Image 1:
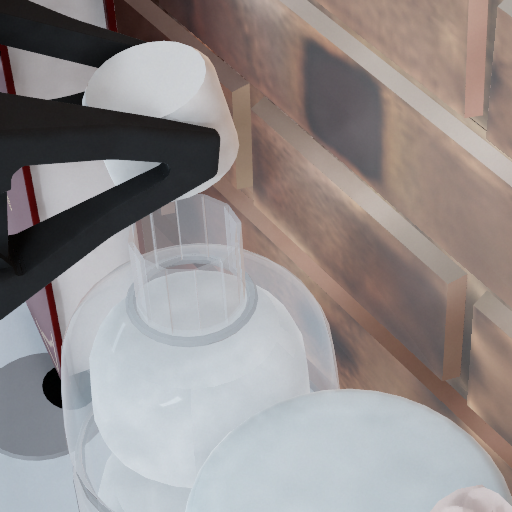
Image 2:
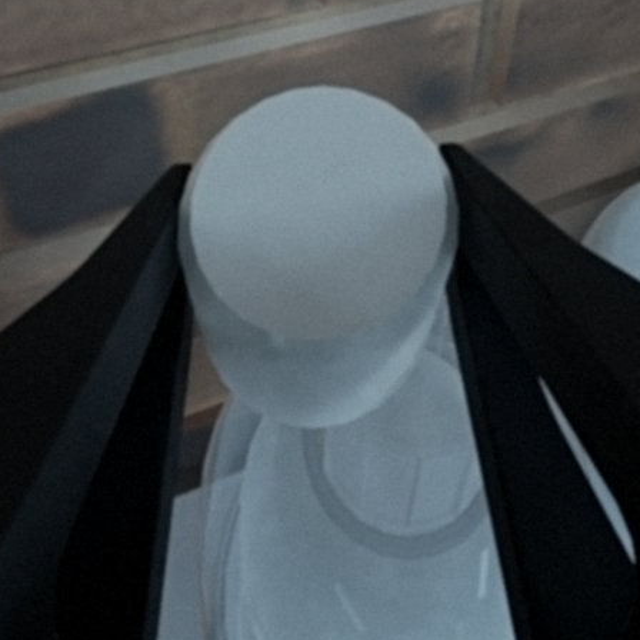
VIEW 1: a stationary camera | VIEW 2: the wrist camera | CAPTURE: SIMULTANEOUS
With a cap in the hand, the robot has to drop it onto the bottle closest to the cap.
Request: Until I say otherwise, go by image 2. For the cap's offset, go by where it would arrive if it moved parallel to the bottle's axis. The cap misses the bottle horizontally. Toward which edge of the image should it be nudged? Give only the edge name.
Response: right
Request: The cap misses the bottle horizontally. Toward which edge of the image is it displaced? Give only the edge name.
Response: left
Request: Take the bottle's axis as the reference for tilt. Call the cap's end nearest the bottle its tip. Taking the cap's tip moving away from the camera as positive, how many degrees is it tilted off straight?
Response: 12°
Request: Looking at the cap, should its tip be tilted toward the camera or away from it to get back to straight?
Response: toward
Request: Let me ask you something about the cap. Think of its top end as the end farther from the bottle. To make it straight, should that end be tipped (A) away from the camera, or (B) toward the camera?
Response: A
